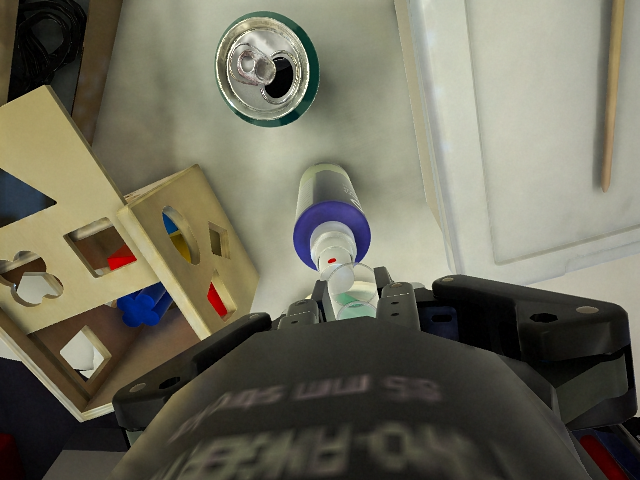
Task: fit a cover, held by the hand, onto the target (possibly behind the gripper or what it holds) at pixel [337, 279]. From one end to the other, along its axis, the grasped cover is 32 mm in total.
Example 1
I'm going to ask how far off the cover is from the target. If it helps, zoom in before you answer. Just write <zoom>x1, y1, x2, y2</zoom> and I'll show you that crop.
<zoom>290, 240, 390, 340</zoom>
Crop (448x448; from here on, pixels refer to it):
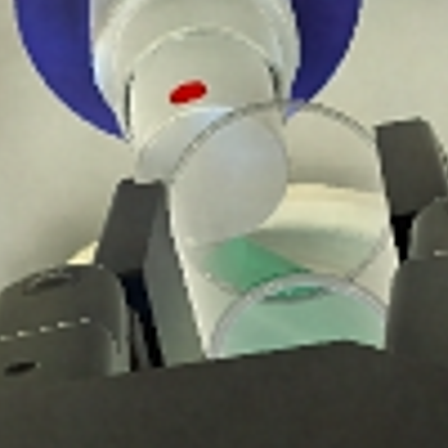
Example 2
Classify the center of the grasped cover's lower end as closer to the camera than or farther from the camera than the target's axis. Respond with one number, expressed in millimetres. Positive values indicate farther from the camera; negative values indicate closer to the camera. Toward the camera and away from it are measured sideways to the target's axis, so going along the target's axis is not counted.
4.1
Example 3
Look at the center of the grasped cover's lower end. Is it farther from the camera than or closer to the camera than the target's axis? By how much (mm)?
Farther, 4.1 mm
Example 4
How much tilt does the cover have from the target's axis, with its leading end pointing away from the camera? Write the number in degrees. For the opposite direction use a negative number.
2
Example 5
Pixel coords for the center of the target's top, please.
x=212, y=177
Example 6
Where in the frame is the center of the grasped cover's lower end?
x=282, y=202
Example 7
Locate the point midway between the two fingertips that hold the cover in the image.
x=293, y=239
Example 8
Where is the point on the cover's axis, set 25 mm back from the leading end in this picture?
x=301, y=325
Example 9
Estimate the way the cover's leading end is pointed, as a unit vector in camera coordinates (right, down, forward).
[0.01, -0.36, 0.93]
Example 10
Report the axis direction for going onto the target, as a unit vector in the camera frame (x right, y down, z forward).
[-0.02, -0.39, 0.92]
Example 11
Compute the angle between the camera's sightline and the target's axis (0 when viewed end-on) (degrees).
30°
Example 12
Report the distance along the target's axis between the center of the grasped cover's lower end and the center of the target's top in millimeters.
0.8 mm
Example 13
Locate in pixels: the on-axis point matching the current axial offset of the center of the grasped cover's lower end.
x=213, y=181
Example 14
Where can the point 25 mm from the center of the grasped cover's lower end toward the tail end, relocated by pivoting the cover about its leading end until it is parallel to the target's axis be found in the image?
x=308, y=330
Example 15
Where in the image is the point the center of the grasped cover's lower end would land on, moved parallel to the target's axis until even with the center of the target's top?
x=281, y=198
